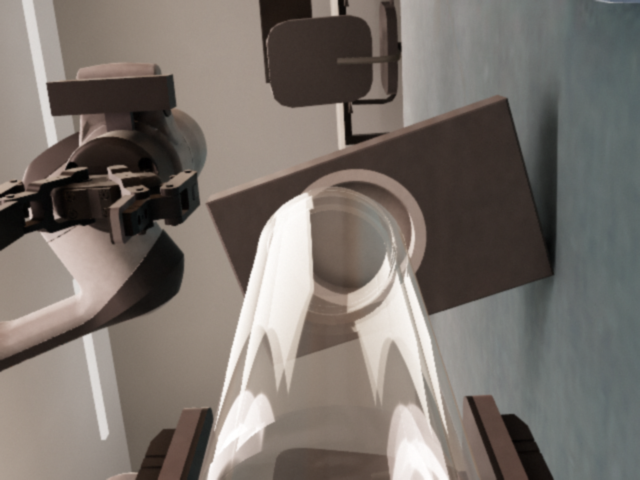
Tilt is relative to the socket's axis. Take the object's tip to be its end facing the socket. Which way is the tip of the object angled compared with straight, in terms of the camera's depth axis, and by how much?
Toward the camera, 4°

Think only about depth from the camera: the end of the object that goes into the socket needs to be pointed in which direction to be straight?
Away from the camera

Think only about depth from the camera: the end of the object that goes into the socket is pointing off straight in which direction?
Toward the camera

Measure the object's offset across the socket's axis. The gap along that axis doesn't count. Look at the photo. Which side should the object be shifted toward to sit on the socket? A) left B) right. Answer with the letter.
B

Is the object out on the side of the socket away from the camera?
No

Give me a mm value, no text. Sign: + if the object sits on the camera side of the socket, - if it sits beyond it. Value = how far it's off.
5
